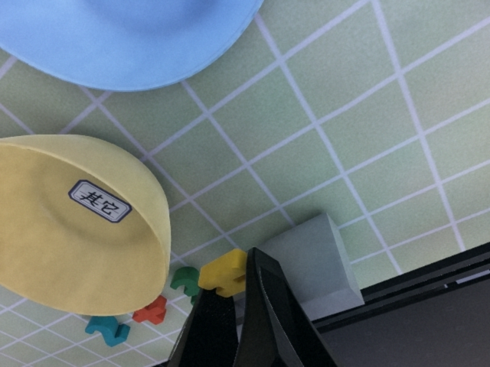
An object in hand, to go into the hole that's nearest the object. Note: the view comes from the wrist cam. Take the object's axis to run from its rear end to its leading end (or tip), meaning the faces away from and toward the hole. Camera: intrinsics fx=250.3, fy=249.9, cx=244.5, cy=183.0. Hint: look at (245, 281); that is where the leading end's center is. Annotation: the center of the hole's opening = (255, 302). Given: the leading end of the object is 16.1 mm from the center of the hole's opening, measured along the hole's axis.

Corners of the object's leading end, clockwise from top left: (228, 280), (266, 263), (266, 282), (226, 298)
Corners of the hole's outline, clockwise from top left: (234, 301), (278, 283), (279, 302), (232, 320)
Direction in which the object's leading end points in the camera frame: [0.73, 0.51, 0.45]
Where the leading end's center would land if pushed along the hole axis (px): (262, 295)
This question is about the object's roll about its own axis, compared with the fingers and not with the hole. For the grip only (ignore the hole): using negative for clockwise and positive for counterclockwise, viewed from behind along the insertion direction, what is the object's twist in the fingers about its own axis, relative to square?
-11°
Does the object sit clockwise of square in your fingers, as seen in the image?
Yes
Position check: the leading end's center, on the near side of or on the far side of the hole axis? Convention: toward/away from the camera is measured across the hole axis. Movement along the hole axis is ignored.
Near side
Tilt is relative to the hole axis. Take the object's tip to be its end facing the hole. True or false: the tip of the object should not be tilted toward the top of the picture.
True
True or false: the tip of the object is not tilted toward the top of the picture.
False
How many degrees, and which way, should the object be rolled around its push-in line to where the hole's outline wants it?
7° counterclockwise.
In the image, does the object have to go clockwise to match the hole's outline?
No.
